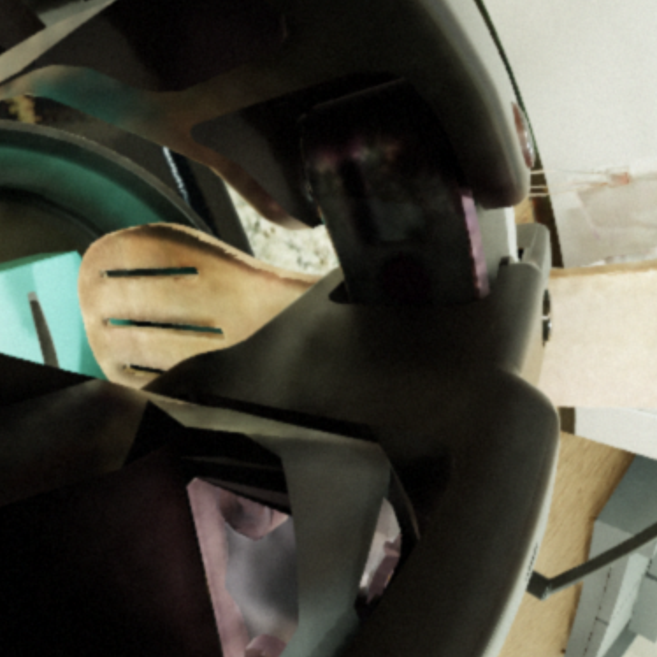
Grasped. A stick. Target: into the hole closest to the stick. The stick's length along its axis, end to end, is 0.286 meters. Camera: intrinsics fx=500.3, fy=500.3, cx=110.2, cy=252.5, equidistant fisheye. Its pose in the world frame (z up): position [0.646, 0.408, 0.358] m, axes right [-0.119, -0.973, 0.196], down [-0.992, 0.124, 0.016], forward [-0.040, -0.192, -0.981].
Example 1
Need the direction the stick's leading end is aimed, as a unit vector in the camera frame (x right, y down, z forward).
[-0.60, 0.06, 0.80]
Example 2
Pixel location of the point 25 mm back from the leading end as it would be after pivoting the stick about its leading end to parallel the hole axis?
(131, 324)
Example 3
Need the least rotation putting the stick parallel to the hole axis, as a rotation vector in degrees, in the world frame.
[0, -1, -1]
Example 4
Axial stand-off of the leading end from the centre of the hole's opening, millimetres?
28 mm
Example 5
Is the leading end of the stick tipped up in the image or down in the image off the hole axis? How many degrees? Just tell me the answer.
1° down
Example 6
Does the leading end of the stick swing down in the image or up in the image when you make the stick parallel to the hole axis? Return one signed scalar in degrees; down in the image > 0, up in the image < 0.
-1
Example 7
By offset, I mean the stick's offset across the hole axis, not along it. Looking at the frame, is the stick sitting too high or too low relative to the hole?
Too high
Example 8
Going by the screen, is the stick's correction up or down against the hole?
The correction is down on the screen.
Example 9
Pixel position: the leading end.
(85, 319)
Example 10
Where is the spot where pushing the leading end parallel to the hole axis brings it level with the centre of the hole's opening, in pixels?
(45, 314)
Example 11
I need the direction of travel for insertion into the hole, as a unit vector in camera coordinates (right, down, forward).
[-0.60, 0.04, 0.80]
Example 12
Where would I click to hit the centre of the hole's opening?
(51, 362)
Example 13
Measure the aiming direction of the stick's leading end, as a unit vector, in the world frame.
[-0.02, 0.44, -0.90]
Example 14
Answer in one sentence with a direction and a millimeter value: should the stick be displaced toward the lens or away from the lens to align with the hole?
It should be displaced 7 mm away from the lens.
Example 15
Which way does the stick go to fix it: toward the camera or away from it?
Away from the camera, 7 mm.
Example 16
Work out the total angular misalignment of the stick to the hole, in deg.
1
